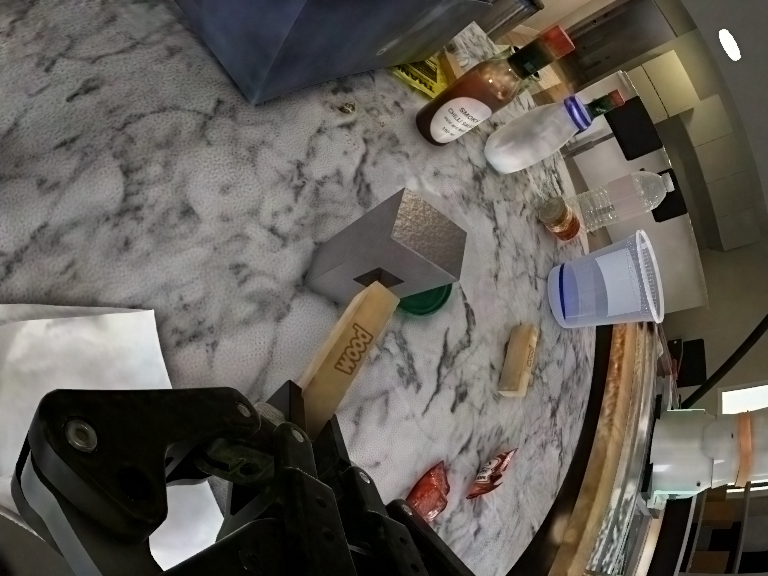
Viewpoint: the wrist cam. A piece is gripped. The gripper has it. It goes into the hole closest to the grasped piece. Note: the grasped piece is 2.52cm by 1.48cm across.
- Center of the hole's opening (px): (377, 280)
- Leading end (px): (376, 297)
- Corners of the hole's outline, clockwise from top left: (352, 279), (379, 267), (405, 281), (375, 292)
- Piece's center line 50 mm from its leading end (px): (322, 383)
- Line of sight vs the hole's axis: 65°
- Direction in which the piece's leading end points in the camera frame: [0.45, -0.72, 0.53]
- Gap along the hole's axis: 16.0 mm
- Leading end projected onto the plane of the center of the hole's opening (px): (384, 269)
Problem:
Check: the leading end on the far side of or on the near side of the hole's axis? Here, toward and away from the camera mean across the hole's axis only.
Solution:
Near side
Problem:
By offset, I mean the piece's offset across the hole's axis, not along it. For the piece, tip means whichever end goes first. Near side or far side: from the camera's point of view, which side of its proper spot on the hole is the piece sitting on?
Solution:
Near side
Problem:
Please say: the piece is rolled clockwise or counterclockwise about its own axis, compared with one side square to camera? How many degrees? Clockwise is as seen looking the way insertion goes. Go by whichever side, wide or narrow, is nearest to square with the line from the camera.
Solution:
Clockwise, 13°
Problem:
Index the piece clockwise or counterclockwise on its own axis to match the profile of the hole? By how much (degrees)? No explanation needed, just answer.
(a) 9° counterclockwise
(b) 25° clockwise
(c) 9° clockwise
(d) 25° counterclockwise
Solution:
c
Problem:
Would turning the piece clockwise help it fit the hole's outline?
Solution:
Yes.
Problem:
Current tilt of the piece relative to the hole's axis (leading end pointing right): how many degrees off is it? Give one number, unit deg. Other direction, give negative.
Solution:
14
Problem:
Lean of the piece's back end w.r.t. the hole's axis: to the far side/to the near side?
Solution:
Near side
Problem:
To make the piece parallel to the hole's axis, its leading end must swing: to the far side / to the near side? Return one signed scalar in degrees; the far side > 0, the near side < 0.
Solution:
-9
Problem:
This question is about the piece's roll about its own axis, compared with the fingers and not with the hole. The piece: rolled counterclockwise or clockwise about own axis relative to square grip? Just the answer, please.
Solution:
Counterclockwise
